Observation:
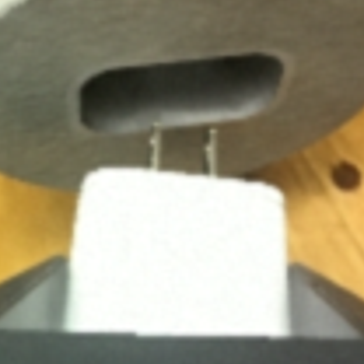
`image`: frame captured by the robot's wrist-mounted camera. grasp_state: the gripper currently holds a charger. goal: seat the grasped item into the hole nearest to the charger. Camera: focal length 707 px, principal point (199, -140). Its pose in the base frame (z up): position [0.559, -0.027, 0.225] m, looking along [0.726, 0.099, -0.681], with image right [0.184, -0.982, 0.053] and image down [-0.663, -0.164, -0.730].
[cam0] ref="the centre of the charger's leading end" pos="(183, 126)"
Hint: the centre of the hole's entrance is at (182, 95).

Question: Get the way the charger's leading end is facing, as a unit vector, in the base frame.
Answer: [0.99, 0.16, 0.02]
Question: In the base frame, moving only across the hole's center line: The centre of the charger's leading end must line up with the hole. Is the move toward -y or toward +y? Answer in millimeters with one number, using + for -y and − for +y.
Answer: 0
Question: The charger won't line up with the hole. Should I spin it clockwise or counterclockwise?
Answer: Spin it 8° counterclockwise.
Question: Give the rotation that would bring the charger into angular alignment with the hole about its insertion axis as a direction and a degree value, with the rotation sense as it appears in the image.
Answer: anticlockwise 8 deg
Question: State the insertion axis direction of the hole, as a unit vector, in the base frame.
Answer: [0.94, 0.34, 0.00]
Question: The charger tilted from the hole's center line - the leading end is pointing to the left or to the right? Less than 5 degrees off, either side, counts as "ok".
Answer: Right
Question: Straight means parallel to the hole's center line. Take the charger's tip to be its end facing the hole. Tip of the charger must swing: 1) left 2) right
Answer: 1
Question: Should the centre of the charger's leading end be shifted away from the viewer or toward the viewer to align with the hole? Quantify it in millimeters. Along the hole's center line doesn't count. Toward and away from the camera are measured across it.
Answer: Toward, 12 mm
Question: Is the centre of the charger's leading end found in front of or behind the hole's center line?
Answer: Behind
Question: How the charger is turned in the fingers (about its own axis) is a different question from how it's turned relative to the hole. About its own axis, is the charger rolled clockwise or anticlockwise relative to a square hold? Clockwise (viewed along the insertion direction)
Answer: Clockwise
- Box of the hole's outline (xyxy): [79, 54, 282, 132]
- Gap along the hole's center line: 1 mm
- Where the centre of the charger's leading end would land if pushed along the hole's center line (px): (182, 121)
